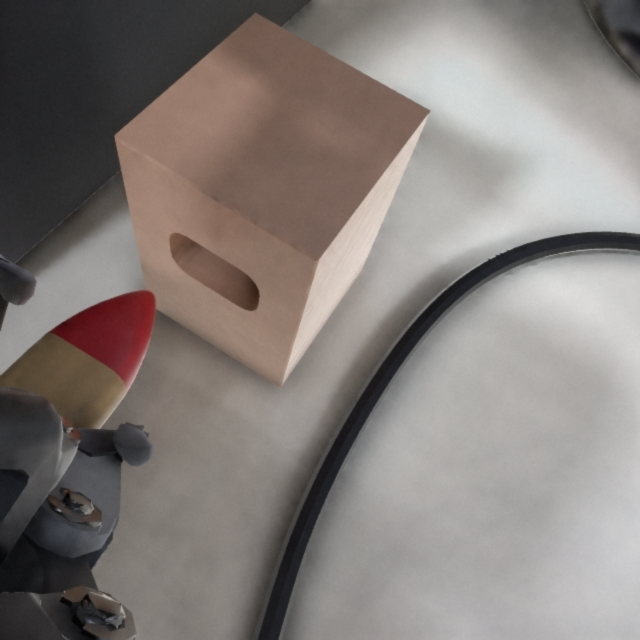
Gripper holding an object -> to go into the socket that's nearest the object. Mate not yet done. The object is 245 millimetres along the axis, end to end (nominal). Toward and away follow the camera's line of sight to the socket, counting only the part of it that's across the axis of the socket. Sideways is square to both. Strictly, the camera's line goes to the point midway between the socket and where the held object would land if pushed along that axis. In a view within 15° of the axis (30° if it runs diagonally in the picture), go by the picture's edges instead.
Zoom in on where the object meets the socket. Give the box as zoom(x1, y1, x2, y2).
zoom(0, 180, 290, 470)
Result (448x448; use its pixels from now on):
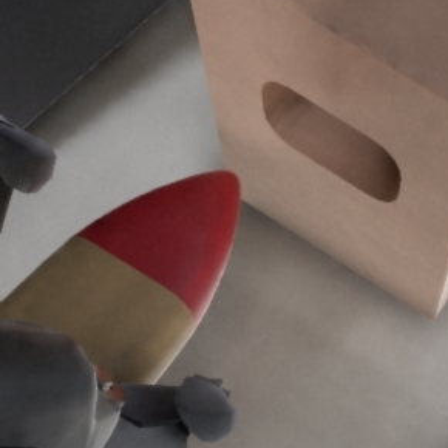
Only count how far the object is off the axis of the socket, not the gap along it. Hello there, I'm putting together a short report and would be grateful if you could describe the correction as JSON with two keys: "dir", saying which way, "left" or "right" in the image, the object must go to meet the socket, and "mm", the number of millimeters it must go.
{"dir": "right", "mm": 8.9}
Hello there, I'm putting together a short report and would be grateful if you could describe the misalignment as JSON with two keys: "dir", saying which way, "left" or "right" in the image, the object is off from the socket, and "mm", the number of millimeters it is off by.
{"dir": "left", "mm": 8.9}
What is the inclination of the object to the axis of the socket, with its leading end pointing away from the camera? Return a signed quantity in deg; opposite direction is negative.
5
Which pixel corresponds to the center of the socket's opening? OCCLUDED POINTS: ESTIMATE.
(330,144)
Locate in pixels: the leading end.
(232,176)
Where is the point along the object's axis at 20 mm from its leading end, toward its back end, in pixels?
(154,261)
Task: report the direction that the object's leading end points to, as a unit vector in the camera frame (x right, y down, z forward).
[0.47, -0.70, 0.54]
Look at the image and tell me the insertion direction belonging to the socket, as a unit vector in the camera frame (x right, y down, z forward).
[0.51, -0.73, 0.46]
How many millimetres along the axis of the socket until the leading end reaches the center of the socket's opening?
15.1 mm
